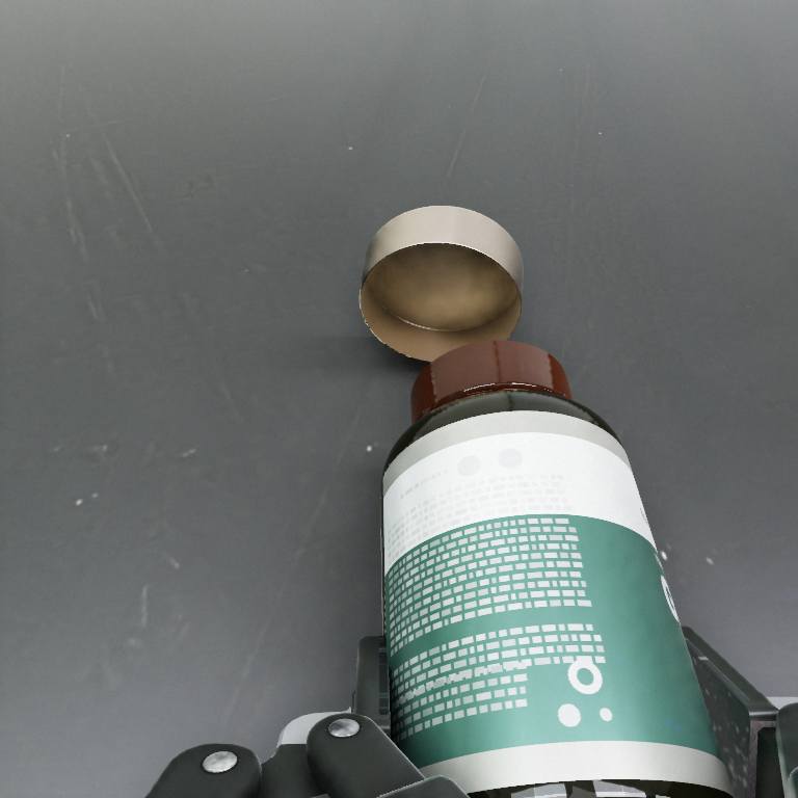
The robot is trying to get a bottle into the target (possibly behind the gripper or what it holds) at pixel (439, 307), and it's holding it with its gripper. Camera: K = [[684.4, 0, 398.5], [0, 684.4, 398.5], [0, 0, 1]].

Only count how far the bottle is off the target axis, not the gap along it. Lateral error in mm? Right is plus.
16.7 mm
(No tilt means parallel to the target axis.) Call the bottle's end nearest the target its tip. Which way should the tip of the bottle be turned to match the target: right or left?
Right
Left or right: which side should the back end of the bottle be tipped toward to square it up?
Left
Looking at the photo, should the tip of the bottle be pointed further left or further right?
It should be pointed further right.
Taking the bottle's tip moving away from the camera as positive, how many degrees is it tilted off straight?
2°
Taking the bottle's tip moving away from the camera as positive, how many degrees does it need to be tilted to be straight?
-2°
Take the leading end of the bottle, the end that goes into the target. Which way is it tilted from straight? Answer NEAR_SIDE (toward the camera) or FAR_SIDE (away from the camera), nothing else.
FAR_SIDE
